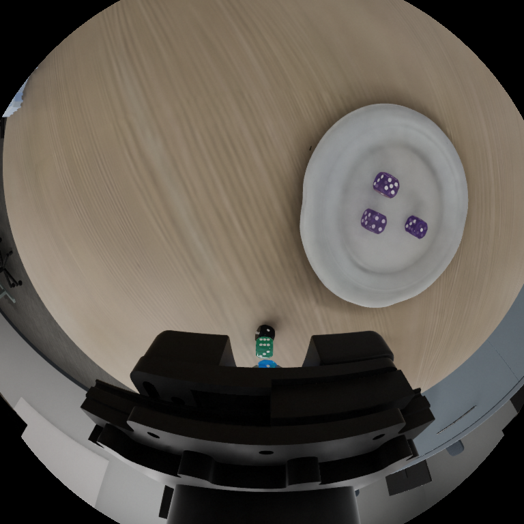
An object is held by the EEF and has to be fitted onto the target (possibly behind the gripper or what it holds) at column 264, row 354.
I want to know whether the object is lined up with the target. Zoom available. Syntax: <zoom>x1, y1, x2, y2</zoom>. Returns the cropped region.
<zoom>230, 290, 330, 390</zoom>
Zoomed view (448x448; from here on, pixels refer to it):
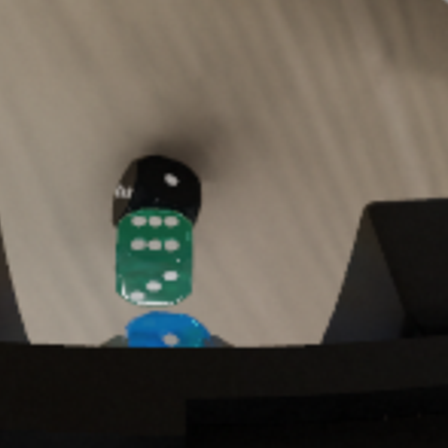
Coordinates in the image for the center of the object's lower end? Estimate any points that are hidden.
(164, 334)
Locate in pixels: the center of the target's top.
(154, 286)
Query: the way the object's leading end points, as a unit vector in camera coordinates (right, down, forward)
[0.02, -0.37, 0.93]
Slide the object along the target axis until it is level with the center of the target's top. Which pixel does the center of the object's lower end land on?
(164, 295)
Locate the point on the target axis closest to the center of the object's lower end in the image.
(153, 325)
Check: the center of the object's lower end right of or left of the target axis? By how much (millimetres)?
1.9 mm right
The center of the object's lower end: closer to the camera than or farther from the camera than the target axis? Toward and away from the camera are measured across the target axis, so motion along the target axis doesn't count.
farther
